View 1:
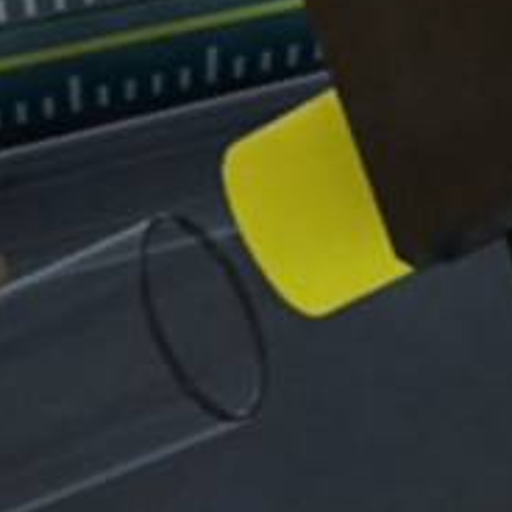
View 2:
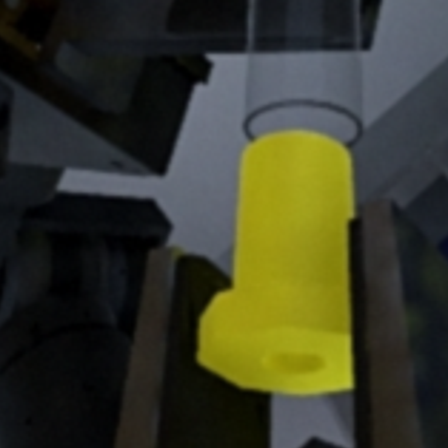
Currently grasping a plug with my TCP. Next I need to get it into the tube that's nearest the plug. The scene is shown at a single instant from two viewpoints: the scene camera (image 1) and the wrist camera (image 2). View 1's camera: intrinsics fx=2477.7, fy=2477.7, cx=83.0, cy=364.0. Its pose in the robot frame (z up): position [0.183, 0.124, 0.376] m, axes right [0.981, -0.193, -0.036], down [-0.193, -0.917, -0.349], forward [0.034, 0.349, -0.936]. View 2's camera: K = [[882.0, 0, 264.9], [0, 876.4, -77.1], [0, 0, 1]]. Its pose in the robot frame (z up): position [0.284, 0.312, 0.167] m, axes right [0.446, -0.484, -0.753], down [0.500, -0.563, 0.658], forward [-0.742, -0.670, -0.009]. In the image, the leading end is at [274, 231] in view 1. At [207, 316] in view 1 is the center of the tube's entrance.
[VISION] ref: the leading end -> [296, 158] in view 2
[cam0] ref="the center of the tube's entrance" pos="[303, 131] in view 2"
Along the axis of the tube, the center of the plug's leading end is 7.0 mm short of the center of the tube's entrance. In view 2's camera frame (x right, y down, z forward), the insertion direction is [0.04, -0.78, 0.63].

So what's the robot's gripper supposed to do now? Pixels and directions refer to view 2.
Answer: Swing the plug's rear end 5.9° to the far side, pivoting on its leading end. Shift the plug 1 mm right and 6 mm to the far side. Then push it straight in.
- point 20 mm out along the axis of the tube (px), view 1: [414, 226]
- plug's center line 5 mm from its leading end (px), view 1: [324, 204]
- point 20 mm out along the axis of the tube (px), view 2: [301, 261]
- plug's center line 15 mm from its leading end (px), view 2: [295, 258]
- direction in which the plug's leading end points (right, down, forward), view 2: [0.03, -0.71, 0.70]
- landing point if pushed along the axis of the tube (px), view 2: [296, 115]
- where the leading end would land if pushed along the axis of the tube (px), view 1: [204, 262]
